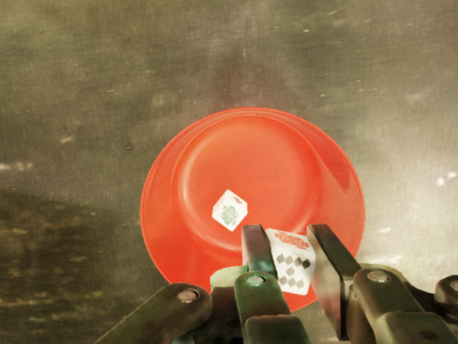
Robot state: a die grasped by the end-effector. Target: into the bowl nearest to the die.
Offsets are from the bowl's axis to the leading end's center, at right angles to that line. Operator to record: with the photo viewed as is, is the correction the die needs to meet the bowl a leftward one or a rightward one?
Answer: Leftward

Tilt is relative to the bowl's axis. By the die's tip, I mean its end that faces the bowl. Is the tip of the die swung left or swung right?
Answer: It's swung left.

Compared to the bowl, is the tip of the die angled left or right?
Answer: Left.

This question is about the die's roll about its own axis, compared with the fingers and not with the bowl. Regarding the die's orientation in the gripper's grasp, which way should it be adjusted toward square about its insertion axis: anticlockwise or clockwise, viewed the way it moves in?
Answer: Anticlockwise

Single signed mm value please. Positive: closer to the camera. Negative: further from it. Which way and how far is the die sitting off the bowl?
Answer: 16.9

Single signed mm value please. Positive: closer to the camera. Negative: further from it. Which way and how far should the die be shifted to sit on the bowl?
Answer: -16.9

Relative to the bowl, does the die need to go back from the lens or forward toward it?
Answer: Back from the lens, 16.9 mm.
